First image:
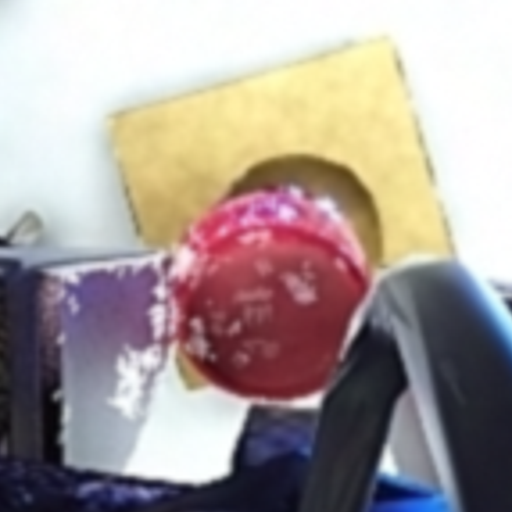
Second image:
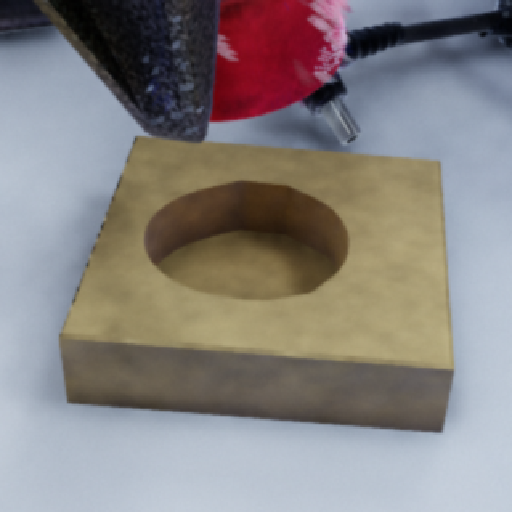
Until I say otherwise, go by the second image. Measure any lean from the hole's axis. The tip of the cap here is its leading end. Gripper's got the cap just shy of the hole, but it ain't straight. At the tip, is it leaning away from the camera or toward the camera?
Away

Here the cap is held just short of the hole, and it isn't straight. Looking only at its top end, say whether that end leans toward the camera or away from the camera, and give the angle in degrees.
Toward the camera, 3.7°

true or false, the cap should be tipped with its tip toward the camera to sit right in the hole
true

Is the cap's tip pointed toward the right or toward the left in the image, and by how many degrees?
Toward the right, 13.1°

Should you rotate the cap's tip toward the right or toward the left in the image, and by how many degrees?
Toward the left, 13.1°

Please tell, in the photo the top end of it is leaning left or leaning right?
left
